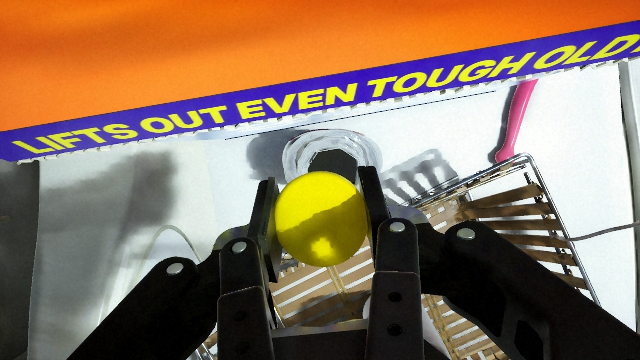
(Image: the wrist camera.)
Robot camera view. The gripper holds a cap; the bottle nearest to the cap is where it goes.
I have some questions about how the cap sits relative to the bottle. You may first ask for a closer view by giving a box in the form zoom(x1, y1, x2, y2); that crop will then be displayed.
zoom(240, 70, 460, 290)
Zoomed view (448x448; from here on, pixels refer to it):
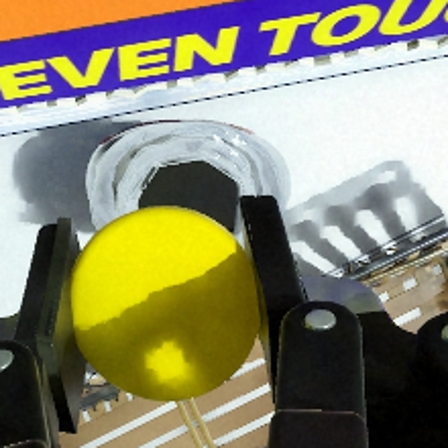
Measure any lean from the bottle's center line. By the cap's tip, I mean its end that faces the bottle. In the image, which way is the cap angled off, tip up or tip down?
Tip down
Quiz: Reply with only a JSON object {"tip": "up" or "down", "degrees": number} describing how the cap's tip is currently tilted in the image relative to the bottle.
{"tip": "down", "degrees": 6}
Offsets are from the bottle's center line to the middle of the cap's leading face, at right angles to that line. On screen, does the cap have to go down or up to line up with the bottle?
Up
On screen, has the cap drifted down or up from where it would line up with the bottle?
Down
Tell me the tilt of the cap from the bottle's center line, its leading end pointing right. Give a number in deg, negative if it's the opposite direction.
1
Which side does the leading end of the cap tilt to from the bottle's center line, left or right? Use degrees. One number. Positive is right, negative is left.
1
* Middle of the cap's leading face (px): x=167, y=296
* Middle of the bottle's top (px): x=190, y=217
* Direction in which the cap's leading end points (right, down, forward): [0.06, 0.00, 1.00]
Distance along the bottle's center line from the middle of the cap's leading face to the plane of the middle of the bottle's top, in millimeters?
Unclear from nearly end-on: roughly 16 to 35 mm. A look from the side would help.
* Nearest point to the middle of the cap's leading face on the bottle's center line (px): x=189, y=232
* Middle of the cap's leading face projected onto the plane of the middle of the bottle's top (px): x=172, y=271
